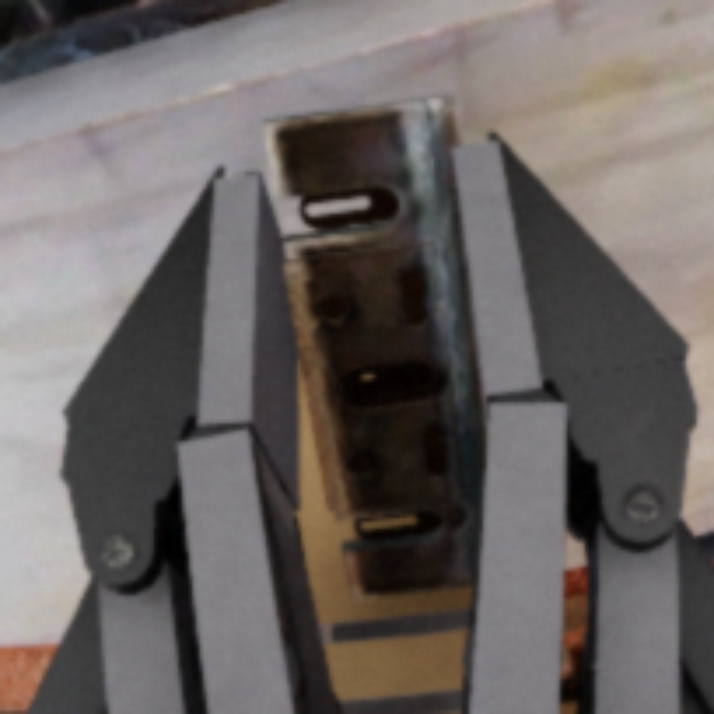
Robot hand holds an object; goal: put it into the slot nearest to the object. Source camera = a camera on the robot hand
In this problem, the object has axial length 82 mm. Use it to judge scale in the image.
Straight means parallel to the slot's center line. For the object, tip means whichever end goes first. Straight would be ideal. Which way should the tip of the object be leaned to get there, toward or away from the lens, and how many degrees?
Away from the lens, 10.0°
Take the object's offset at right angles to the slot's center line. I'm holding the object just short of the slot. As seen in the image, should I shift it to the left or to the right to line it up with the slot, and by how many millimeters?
To the left, 3.9 mm
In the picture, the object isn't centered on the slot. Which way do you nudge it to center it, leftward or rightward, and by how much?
Leftward, 3.9 mm
